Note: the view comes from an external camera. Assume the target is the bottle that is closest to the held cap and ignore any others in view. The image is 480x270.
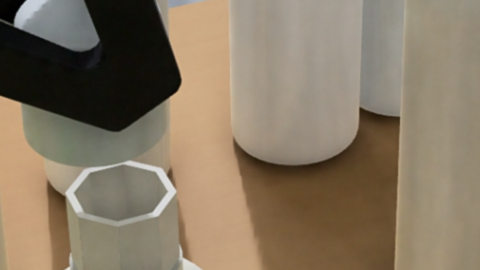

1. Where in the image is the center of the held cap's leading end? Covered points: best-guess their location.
(95, 126)
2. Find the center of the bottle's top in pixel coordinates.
(120, 192)
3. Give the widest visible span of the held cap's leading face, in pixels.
145 px
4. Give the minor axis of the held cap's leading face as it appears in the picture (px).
82 px
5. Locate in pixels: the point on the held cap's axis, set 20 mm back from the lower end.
(87, 27)
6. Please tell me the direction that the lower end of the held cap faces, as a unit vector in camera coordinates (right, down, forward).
[0.09, 0.78, 0.62]
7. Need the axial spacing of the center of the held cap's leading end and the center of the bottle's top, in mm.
17.1 mm
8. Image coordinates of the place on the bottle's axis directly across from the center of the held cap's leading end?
(115, 114)
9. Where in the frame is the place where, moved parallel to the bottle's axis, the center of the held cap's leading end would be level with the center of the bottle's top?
(102, 204)
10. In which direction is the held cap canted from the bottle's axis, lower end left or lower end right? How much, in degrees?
0°
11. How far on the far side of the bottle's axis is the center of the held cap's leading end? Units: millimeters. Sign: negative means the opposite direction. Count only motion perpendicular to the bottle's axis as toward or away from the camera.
-3.1
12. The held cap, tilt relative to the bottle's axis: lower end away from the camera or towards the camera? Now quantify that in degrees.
0°
